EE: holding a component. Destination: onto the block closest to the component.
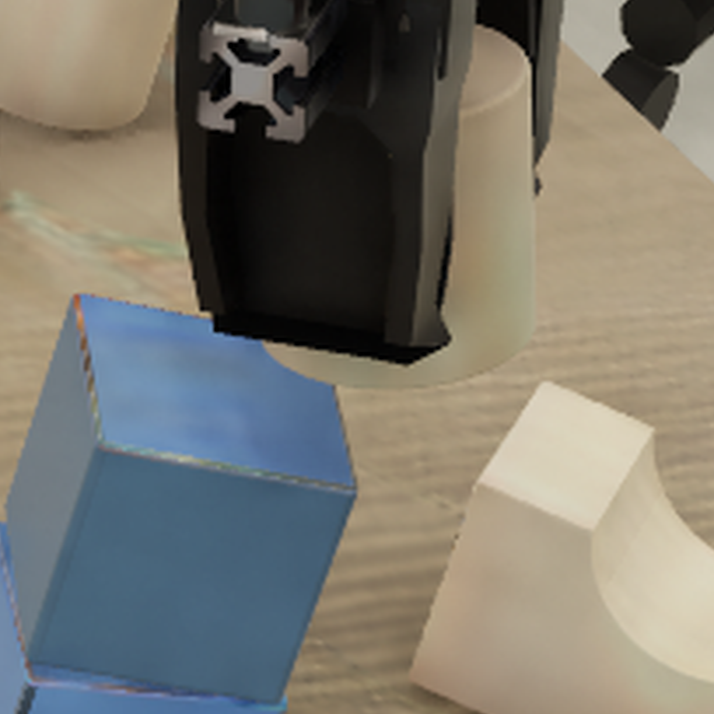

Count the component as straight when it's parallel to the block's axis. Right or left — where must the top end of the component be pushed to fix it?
It must be pushed to the right.
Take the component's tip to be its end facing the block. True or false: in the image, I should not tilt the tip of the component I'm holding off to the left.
False
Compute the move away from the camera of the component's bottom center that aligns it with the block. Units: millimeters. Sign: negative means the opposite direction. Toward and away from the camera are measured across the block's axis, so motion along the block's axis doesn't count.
+1.3
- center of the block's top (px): (214, 388)
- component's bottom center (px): (397, 327)
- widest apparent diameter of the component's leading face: 278 px
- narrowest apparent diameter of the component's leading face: 126 px
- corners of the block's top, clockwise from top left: (71, 287), (328, 336), (362, 492), (93, 444)
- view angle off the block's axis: 59°
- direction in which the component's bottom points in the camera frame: [0.05, 0.88, 0.48]
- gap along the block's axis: 15.4 mm
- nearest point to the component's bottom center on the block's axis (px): (255, 270)
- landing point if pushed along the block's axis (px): (354, 444)
